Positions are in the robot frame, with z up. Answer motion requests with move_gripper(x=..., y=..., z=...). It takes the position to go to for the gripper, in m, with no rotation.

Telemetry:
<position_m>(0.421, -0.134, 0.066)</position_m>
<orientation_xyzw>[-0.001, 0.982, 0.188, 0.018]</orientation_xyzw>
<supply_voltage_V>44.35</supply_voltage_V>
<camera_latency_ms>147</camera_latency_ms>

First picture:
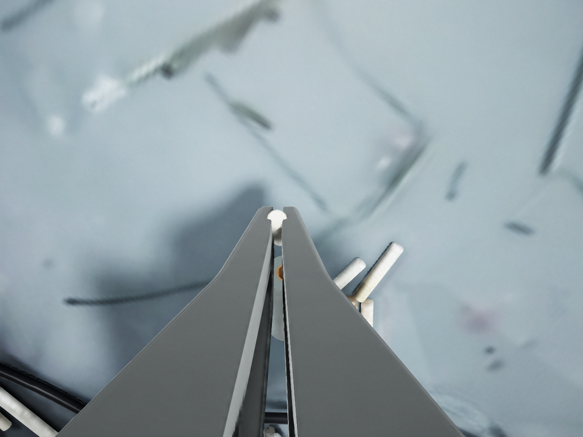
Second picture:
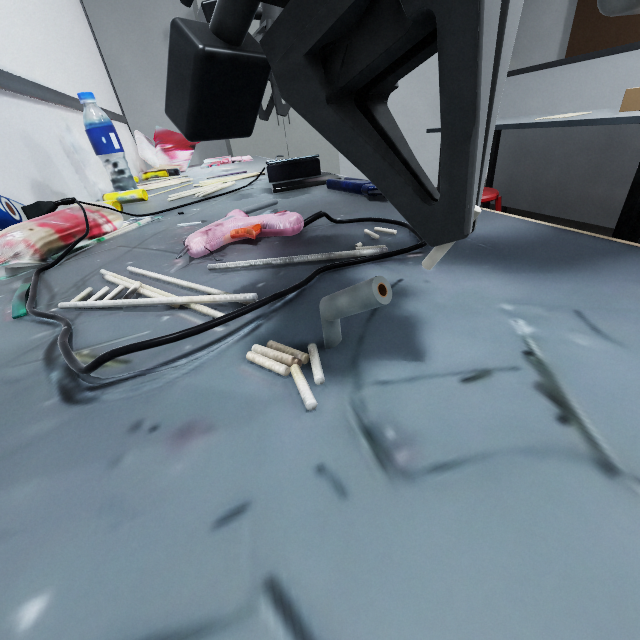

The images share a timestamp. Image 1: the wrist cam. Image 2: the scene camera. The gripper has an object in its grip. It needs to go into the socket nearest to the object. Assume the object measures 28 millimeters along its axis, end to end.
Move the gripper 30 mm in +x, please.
move_gripper(x=0.451, y=-0.134, z=0.066)
